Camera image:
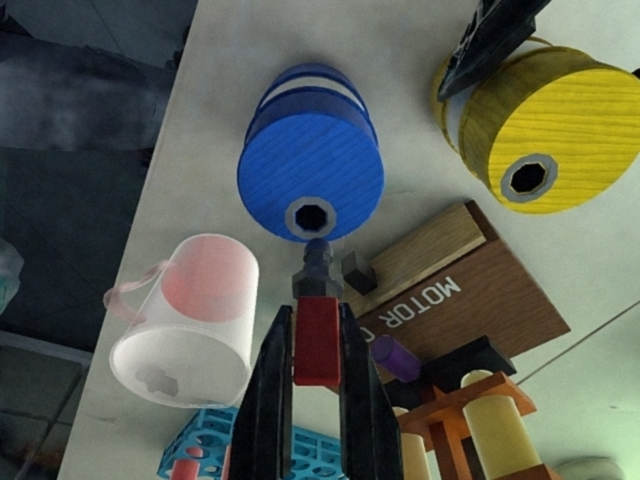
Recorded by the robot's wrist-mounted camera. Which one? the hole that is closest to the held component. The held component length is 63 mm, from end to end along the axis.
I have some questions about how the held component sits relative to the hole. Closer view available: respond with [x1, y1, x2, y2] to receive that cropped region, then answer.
[200, 160, 400, 360]
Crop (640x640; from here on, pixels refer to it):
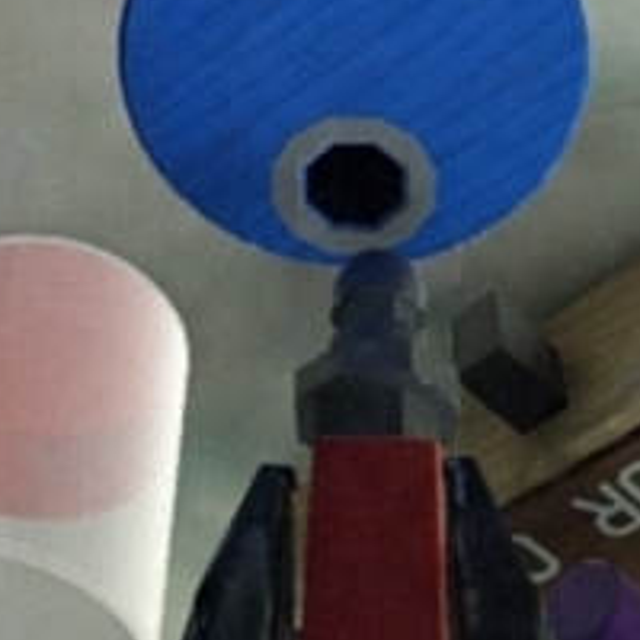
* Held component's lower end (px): (378, 272)
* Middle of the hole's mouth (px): (354, 188)
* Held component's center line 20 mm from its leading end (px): (377, 396)
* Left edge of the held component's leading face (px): (338, 272)
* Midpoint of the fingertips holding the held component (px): (376, 455)
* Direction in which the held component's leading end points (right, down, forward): [0.00, -0.72, 0.69]
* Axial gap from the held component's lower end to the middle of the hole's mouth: 11.5 mm
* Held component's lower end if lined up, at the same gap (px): (352, 237)
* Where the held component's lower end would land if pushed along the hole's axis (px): (378, 222)
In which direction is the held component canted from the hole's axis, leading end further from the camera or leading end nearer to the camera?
Nearer
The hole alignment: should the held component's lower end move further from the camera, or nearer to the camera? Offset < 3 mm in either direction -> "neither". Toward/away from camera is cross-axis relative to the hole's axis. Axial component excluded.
Nearer
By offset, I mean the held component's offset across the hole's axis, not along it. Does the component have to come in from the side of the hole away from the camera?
Yes
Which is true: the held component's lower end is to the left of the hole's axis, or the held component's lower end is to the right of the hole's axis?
Right
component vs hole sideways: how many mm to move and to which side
3.3 mm, left
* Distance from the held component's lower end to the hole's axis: 6.5 mm
